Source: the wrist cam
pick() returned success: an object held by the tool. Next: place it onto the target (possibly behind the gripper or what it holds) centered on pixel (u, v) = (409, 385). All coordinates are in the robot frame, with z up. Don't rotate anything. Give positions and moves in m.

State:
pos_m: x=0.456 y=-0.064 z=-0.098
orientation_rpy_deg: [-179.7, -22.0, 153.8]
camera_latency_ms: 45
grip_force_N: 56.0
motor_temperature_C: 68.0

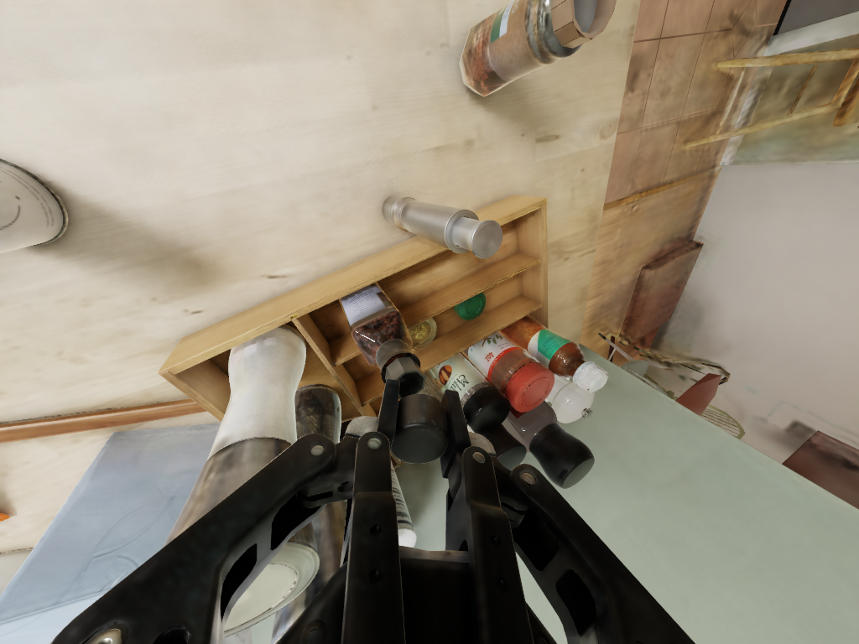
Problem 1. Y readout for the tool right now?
-0.064
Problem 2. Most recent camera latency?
45 ms
